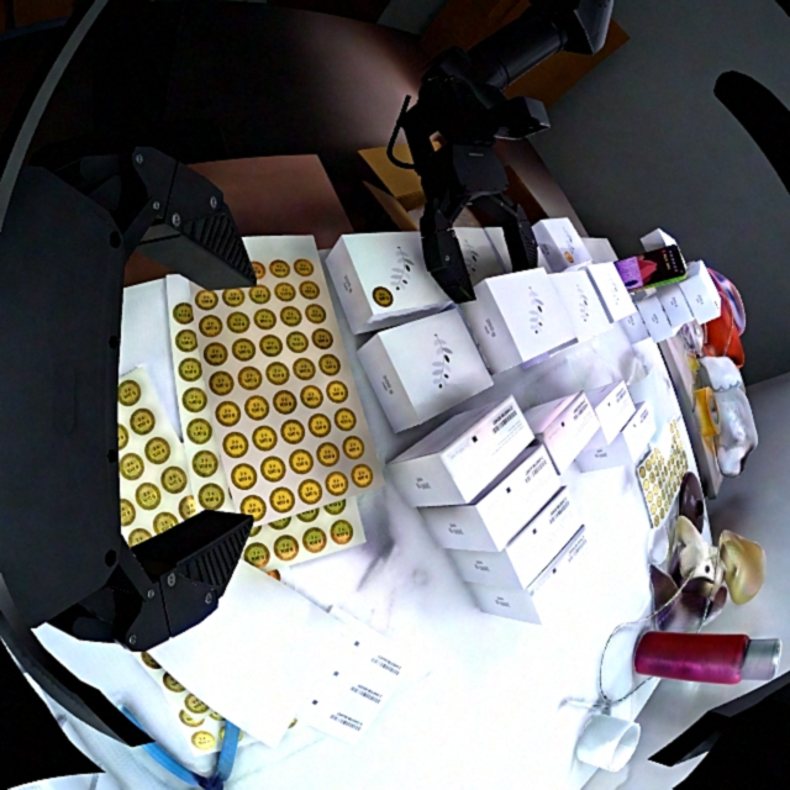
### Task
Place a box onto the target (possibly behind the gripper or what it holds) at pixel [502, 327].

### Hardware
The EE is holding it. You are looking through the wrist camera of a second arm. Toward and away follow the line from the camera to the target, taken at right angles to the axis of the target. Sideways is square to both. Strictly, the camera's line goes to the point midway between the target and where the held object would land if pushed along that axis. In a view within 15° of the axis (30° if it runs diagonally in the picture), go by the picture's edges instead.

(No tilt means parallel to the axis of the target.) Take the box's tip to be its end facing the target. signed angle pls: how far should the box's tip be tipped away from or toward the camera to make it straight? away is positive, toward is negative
-4°
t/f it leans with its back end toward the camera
true
